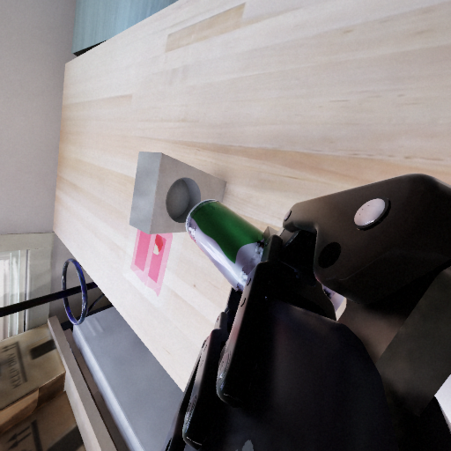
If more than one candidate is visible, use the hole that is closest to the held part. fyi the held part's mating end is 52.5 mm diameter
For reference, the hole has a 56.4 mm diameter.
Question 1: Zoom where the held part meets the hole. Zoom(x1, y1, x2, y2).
zoom(100, 140, 300, 340)
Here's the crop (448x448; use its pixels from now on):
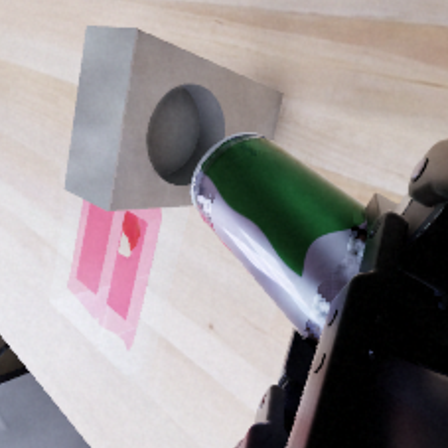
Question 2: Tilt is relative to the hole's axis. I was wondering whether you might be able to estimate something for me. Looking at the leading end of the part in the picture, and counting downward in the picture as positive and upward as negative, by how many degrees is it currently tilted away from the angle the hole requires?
-16.7°
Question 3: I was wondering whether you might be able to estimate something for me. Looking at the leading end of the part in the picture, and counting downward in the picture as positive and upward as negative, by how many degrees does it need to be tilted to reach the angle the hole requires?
+16.7°
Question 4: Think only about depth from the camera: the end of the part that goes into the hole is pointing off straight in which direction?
Away from the camera
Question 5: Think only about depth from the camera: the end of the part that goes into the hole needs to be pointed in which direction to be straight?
Toward the camera
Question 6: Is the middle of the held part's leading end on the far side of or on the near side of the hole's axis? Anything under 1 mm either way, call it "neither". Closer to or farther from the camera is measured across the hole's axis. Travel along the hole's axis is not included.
Far side
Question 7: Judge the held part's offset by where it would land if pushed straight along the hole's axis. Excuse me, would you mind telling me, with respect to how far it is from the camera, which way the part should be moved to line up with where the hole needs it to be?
Nearer the camera
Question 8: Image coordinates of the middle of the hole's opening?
(190, 136)
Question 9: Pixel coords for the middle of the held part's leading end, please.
(236, 177)
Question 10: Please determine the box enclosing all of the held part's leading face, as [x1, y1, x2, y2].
[190, 131, 275, 219]
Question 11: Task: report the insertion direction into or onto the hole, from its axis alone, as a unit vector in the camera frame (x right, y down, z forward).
[-0.83, -0.26, 0.50]
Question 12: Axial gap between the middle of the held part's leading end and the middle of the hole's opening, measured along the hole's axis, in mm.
36.5 mm
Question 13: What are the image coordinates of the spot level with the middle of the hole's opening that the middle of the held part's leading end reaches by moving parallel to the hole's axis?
(186, 162)
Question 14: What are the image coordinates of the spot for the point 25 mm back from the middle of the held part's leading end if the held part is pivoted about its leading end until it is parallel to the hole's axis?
(276, 190)
